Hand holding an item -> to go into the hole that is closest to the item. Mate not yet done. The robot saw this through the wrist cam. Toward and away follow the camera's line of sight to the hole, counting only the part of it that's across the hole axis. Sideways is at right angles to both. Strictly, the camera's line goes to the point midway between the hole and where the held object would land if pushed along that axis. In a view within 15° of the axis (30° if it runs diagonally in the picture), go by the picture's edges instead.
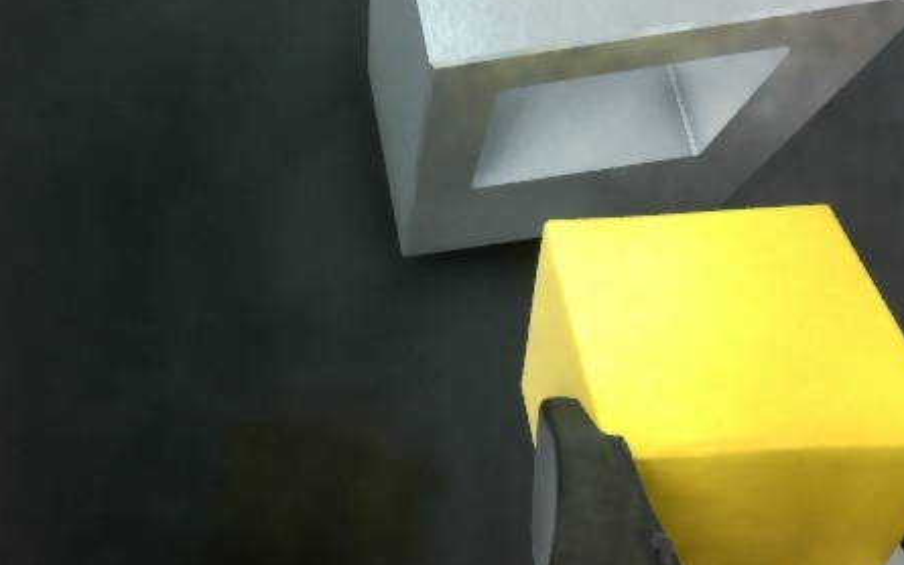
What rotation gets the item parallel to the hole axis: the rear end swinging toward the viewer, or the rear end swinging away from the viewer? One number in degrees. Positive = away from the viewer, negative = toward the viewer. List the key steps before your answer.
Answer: If it were straight, the item would be seen about 80° from end-on
It's seen about 53° from end-on
Its rear end leans 80 - 53 = 27° toward the viewer, so its leading end points away from the viewer
=> 27
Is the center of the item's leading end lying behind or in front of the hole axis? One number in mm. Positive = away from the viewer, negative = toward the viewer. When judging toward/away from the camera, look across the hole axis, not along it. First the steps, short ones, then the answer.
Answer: Leading end at (661, 300), hole at (612, 125)
Gap along the axis ≈ 25.8 mm
Pushed straight in, it lands at (613, 125)
Its miss has a component of 0.1 px toward the viewer
Scale that way ≈ 2.38 px/mm
Offset = 0.1 / 2.38 = 0.0 mm
=> 0.0
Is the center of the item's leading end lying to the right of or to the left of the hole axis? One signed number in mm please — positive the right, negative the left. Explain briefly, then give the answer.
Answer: Leading end at (661, 300), hole at (612, 125)
Gap along the axis ≈ 25.8 mm
Pushed straight in, it lands at (613, 125)
Its miss has a component of 1.6 px to the right
Scale that way ≈ 7.4 px/mm
Offset = 1.6 / 7.4 = 0.2 mm
=> 0.2
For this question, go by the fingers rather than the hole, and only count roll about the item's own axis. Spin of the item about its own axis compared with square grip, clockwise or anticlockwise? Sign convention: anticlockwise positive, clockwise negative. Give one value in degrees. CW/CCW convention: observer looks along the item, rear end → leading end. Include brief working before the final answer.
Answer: Across its leading end, its midline runs from (530, 307) to (793, 293)
Square in the fingers, that would run from (530, 306) to (793, 294)
So it's rolled about 1° anticlockwise
=> 1
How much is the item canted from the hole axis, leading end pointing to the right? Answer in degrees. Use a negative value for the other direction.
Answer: -4
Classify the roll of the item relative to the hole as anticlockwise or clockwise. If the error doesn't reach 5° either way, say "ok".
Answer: ok
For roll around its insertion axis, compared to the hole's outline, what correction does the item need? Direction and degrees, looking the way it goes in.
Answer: Counterclockwise 2°
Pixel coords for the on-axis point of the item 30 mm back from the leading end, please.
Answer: (736, 505)
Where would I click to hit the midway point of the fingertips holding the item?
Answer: (720, 448)
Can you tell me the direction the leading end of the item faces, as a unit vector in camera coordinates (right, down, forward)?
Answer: [0.00, -0.68, 0.73]
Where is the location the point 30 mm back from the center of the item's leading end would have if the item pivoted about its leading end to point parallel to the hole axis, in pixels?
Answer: (724, 535)
